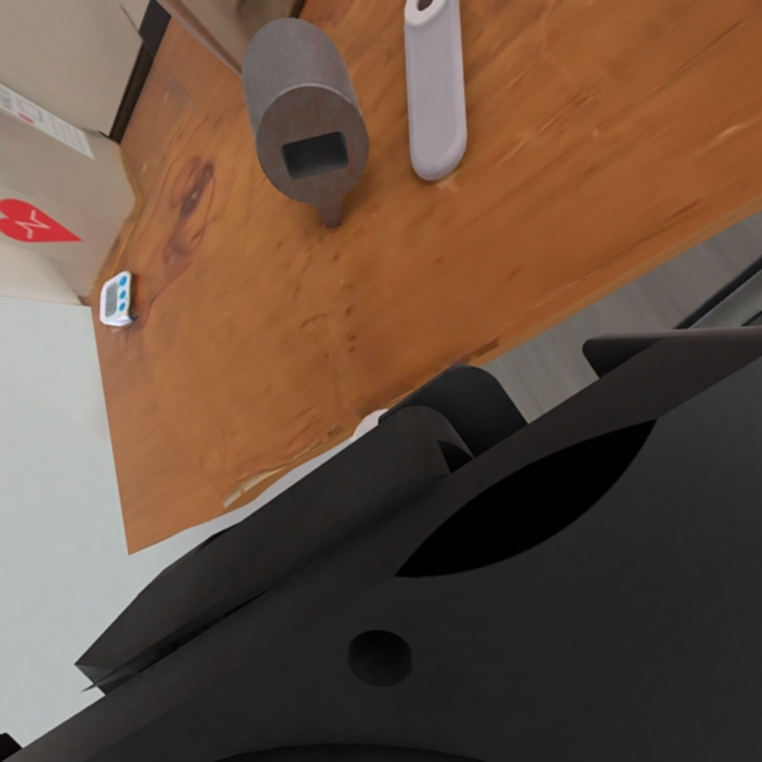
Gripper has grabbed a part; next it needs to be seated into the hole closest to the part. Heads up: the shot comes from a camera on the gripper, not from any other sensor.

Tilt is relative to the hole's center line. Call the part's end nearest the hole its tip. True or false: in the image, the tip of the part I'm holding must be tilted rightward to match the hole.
True
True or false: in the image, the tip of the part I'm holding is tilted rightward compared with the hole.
False
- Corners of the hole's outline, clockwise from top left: [277, 145], [344, 129], [349, 166], [291, 180]
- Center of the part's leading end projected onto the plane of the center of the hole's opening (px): [303, 159]
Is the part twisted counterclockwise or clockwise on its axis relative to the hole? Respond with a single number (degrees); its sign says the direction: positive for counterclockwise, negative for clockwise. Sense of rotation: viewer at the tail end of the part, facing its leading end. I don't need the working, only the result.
-27
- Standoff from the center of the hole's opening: 155.7 mm
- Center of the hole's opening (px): [316, 156]
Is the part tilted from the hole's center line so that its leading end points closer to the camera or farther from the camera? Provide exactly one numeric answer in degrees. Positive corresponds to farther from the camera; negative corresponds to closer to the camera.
+15
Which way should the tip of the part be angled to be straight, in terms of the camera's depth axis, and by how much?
Toward the camera, 15°
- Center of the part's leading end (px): [371, 416]
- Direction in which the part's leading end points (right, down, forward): [-0.49, -0.78, 0.38]
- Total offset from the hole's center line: 7.7 mm
